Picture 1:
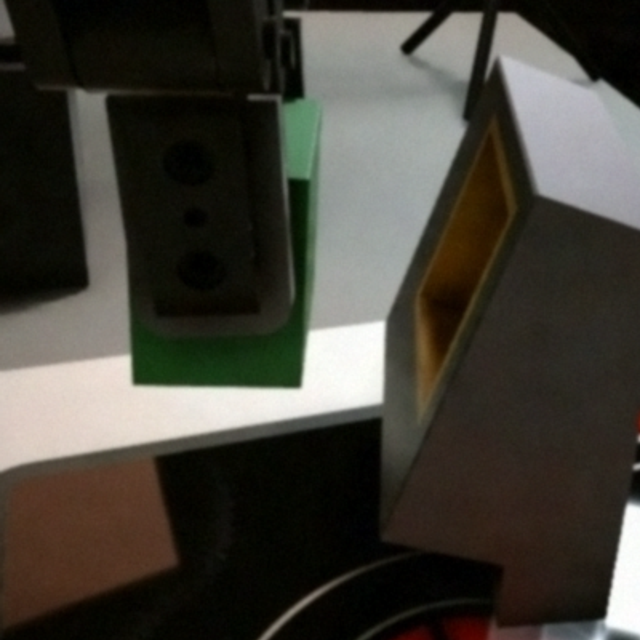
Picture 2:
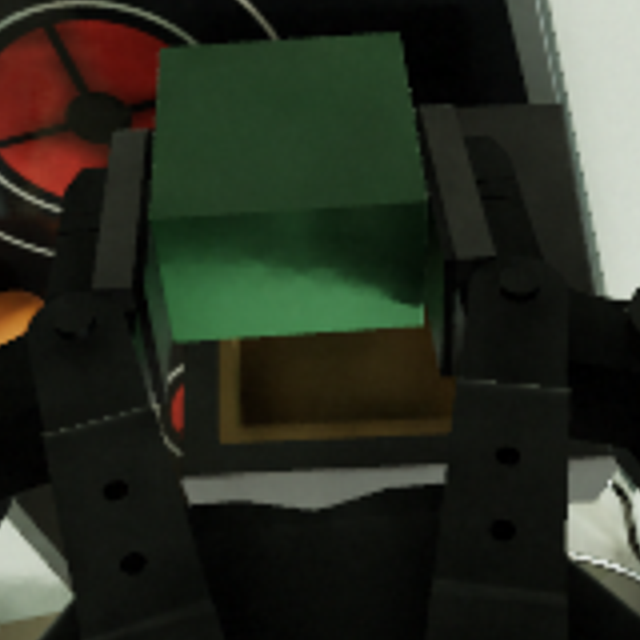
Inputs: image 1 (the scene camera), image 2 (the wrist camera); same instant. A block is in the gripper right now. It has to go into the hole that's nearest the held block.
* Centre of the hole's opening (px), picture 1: (458, 260)
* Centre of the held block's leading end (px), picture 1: (312, 237)
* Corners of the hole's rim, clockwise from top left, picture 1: (490, 129), (509, 215), (423, 407), (419, 295)
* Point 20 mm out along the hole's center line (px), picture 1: (356, 228)
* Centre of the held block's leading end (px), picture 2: (293, 243)
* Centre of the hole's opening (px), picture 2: (345, 314)
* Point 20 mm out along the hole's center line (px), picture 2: (346, 262)
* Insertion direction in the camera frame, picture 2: [0.01, 0.48, 0.88]
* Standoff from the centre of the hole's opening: 27.5 mm
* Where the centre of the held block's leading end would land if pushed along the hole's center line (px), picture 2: (298, 316)
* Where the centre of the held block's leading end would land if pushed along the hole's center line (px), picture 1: (460, 282)
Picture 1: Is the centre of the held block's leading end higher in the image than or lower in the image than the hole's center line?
Lower
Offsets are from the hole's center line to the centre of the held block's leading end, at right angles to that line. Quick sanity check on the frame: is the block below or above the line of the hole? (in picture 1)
Below
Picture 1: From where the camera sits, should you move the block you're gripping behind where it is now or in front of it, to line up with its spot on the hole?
Behind
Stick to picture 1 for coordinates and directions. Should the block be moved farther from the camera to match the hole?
Yes
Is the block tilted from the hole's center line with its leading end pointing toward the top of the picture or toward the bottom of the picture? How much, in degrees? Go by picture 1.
14 degrees up
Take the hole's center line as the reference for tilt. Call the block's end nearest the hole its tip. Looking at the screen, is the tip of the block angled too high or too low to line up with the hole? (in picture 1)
Too high
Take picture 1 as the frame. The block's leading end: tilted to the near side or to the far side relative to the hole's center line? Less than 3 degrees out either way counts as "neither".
Near side
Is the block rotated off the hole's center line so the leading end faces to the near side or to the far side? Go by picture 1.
Near side
